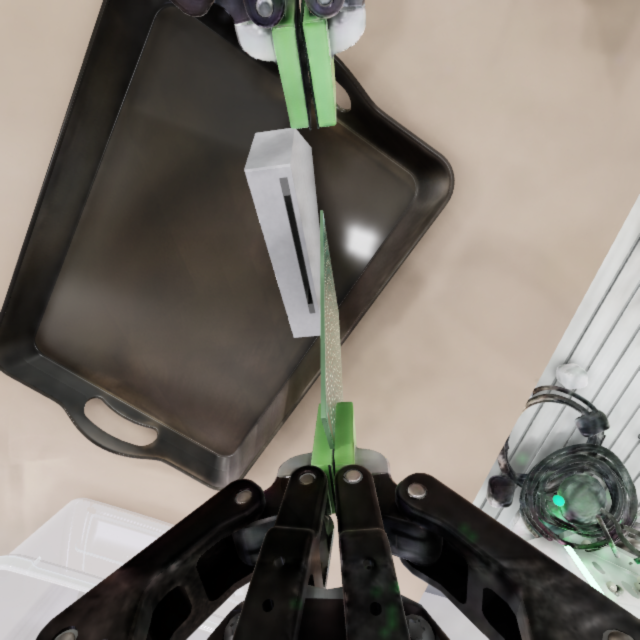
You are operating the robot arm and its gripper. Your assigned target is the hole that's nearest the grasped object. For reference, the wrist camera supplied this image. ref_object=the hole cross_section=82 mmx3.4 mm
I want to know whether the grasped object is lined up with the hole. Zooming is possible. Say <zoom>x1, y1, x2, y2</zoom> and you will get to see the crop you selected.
<zoom>220, 150, 540, 470</zoom>
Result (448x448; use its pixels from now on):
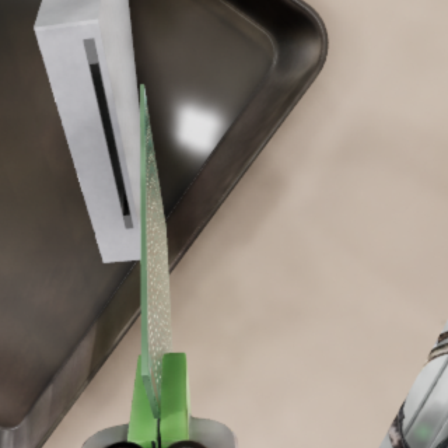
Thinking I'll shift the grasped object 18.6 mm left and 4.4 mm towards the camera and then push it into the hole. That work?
Yes. It's already straight, so go ahead.
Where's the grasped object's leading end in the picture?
(154, 166)
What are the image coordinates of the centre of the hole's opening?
(112, 150)
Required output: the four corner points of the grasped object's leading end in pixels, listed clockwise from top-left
(139, 84), (144, 83), (166, 228), (163, 229)
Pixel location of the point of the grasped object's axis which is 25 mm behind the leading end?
(156, 205)
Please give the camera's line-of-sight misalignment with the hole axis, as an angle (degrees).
38°
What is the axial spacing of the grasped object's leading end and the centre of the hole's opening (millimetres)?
5.2 mm
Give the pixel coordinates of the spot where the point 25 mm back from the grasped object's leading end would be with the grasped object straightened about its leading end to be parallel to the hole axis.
(156, 206)
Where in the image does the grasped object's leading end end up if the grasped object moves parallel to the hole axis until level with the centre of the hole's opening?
(154, 158)
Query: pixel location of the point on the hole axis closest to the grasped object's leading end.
(112, 157)
